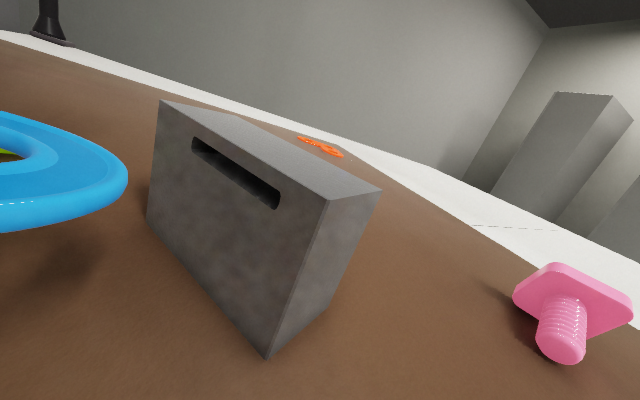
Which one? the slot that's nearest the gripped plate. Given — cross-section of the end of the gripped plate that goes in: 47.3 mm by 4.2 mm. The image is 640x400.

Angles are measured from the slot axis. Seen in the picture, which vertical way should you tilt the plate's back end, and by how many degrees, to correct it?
Down, 7°
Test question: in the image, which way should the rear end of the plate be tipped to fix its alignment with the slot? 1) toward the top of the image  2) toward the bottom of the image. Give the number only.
2
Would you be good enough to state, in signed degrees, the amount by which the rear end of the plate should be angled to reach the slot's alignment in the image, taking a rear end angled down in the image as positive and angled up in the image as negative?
+7°
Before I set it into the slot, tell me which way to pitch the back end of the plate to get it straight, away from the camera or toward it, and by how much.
Away from the camera by 3°
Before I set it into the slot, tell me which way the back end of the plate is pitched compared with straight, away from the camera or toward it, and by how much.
Toward the camera by 3°
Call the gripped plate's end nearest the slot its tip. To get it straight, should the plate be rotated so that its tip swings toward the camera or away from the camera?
Toward the camera
